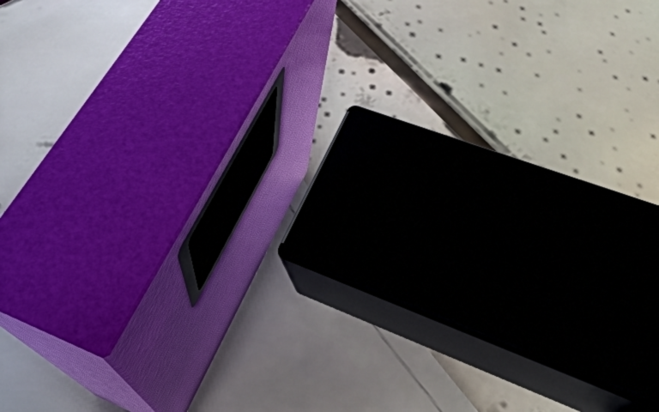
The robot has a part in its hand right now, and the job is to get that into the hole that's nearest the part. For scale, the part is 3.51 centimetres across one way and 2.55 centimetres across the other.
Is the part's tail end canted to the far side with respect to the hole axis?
no

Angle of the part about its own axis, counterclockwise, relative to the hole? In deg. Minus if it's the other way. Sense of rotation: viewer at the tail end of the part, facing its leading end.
6

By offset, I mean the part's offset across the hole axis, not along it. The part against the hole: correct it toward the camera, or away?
away

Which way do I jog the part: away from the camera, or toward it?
away

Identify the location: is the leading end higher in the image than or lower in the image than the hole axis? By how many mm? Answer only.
5 mm higher

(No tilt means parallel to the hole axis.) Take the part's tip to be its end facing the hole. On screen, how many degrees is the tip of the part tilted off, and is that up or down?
2°, down

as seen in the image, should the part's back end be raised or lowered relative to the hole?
it should be lowered.
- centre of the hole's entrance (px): (237, 191)
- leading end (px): (320, 200)
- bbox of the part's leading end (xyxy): [273, 100, 356, 292]
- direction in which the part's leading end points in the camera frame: [-0.91, -0.34, 0.24]
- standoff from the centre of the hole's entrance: 18 mm
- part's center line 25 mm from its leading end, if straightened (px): (431, 247)
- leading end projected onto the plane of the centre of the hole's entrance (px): (241, 167)
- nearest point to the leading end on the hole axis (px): (312, 223)
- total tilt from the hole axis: 10°
